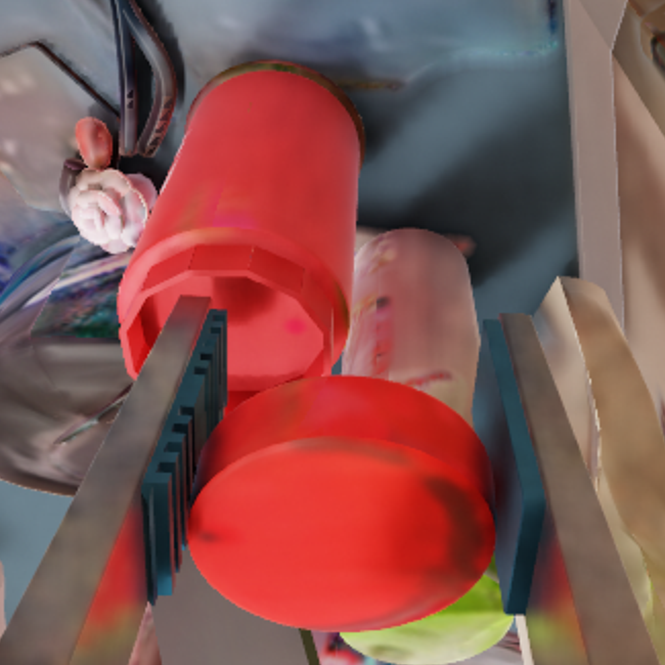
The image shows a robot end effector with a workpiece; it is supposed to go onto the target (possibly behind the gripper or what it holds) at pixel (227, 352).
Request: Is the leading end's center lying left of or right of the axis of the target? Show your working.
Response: Leading end at (346, 480), target at (227, 352)
Gap along the axis ≈ 31.0 mm
Pushed straight on, it lands at (352, 347)
Its miss has a component of 122.7 px right
Scale that way ≈ 5.16 px/mm
Offset = 122.7 / 5.16 = 23.8 mm
Final answer: right

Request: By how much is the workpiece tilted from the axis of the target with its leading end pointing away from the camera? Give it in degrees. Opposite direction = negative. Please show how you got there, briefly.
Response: Leading end at (346, 480)
10 mm back along its center line: (342, 534)
If it were straight, that would be at (343, 535)
The difference has a component of 0.7 px toward the camera
At about 4.16 px/mm, that's 0.7 / 4.16 = 0.2 mm
Its tail end leans asin(0.2 / 10) = 1° that way, so its leading end points away from the camera
Final answer: 1

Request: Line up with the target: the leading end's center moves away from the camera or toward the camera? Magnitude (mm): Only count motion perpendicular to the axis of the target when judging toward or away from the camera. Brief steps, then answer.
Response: Leading end at (346, 480), target at (227, 352)
Gap along the axis ≈ 31.0 mm
Pushed straight on, it lands at (352, 347)
Its miss has a component of 19.0 px toward the camera
Scale that way ≈ 3.81 px/mm
Offset = 19.0 / 3.81 = 5.0 mm
Final answer: 5.0 mm away

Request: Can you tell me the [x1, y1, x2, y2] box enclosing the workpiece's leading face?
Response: [199, 371, 492, 570]

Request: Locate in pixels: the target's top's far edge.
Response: (221, 425)

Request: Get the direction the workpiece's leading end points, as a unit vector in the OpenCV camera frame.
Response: [-0.01, -0.51, 0.86]

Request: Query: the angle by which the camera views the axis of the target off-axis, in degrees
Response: 44

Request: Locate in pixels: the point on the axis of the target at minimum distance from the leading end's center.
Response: (196, 486)
